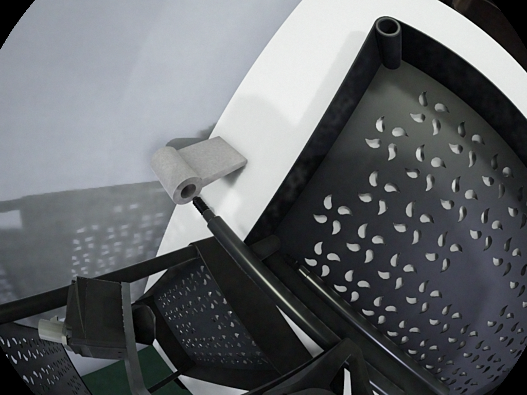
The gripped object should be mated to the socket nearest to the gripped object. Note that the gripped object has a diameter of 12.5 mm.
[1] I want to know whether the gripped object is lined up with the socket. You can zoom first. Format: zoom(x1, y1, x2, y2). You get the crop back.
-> zoom(140, 170, 240, 270)
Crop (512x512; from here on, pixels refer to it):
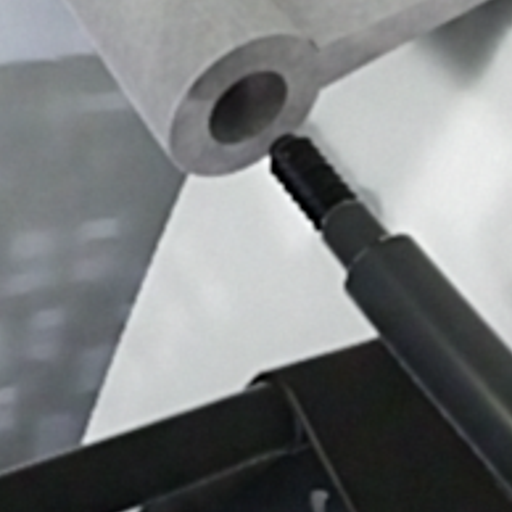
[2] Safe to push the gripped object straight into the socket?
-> Yes. It's lined up and straight, so slide it straight in.
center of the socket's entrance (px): [248, 108]
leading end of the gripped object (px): [282, 146]
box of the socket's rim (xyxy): [208, 70, 287, 144]
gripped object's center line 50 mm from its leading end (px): [490, 395]
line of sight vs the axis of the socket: 53°
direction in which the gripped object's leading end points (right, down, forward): [-0.67, -0.65, 0.36]
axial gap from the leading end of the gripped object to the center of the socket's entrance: 0.93 cm
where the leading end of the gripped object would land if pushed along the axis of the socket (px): [251, 107]
